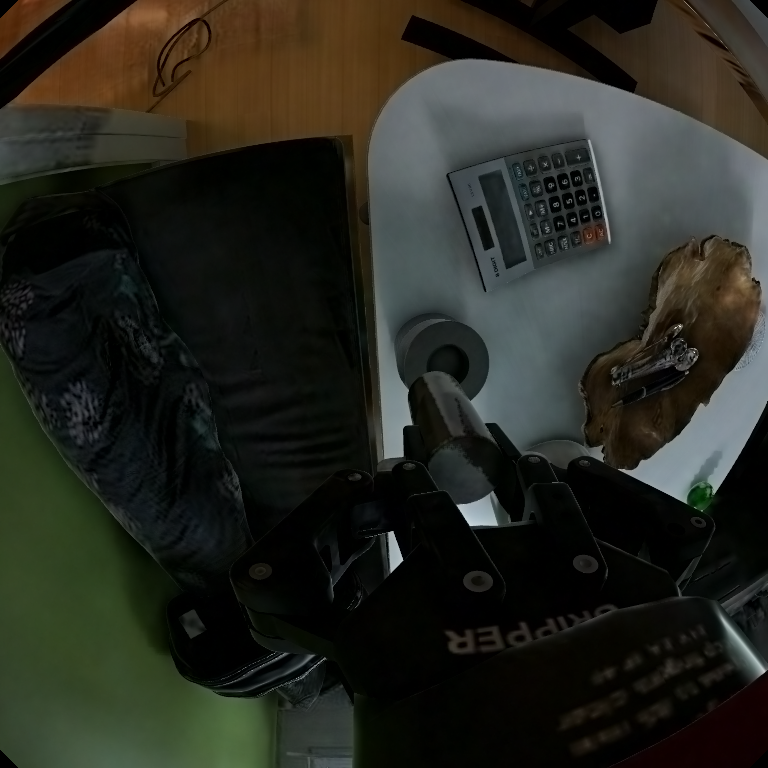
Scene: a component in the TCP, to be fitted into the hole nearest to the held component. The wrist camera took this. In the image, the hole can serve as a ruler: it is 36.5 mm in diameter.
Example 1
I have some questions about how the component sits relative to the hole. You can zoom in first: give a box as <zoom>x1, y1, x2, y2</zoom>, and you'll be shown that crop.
<zoom>270, 260, 590, 580</zoom>
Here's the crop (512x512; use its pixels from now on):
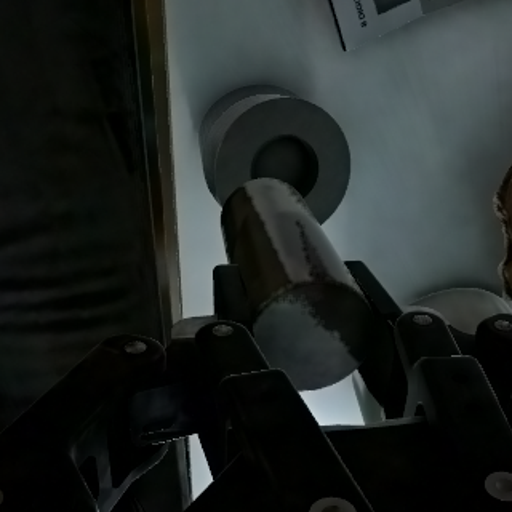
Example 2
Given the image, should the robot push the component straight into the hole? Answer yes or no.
No. Swing the component's back end 7° right and 5° up in the image, pivoting on its leading end. Move the component 33.6 mm right and 2.8 mm up in the image. Then push it straight in.
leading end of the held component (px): (264, 219)
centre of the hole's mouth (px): (285, 170)
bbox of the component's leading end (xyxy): [220, 177, 307, 259]
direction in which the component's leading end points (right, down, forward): [-0.01, -0.32, 0.95]
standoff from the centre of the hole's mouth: 79.9 mm
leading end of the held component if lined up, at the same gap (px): (348, 208)
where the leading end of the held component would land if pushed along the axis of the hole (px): (220, 177)
